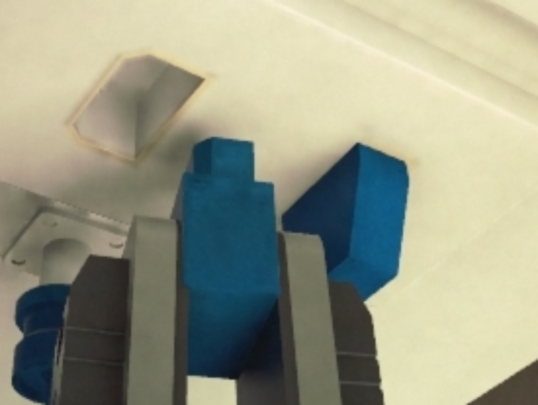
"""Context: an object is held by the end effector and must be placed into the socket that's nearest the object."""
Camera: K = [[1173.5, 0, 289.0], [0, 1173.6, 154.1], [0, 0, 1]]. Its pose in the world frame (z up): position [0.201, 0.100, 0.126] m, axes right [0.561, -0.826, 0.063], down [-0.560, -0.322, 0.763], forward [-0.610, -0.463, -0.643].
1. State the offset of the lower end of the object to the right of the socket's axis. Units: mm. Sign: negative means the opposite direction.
11.0

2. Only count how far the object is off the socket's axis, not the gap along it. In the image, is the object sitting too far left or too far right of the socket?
Right

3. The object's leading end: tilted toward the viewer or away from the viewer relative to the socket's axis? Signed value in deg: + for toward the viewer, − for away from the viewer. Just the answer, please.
0

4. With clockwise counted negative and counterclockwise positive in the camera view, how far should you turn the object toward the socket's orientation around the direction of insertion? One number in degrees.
-19°

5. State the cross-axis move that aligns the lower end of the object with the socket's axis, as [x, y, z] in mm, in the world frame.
[0.5, 12.9, 0.0]

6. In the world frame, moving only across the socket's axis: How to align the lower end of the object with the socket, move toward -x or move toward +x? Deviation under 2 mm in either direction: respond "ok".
ok

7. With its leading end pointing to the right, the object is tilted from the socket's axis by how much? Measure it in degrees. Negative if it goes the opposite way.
1

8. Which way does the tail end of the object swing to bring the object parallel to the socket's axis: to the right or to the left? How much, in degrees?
Right, 1 degree

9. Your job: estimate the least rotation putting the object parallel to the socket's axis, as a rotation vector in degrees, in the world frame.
[1, 0, 0]

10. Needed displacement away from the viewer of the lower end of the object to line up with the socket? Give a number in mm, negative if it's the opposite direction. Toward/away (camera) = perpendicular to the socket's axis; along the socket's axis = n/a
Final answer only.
-6.9

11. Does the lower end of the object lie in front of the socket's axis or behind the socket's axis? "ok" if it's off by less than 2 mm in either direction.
Behind

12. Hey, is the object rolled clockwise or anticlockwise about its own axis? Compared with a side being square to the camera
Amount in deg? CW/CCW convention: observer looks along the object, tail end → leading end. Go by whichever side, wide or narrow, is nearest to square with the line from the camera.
Clockwise, 13 degrees

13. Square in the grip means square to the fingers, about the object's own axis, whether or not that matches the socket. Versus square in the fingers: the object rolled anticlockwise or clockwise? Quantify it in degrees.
0 degrees
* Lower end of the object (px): [212, 176]
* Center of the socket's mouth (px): [133, 108]
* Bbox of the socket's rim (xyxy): [73, 56, 202, 160]
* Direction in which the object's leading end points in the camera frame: [-0.05, -0.76, 0.65]
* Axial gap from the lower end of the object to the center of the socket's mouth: 6.5 mm
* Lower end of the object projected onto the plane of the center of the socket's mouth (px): [211, 141]
